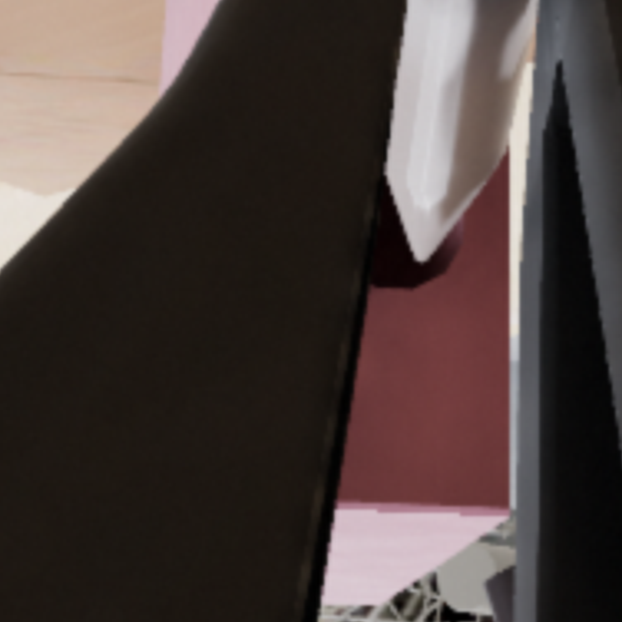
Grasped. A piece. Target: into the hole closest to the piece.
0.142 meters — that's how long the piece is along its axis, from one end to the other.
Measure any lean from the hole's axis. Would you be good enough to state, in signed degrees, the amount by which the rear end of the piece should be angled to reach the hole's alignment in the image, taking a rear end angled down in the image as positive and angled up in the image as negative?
+10°
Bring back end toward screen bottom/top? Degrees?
Toward screen bottom, 10°
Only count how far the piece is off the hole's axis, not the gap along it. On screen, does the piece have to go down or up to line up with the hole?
Up
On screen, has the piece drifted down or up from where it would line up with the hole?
Down
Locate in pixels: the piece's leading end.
(421,255)
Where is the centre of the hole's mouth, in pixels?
(395,217)
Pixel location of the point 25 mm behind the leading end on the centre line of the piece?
(455,56)
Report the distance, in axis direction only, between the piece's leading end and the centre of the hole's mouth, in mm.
15.1 mm
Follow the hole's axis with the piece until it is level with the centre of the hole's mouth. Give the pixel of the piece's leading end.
(371,314)
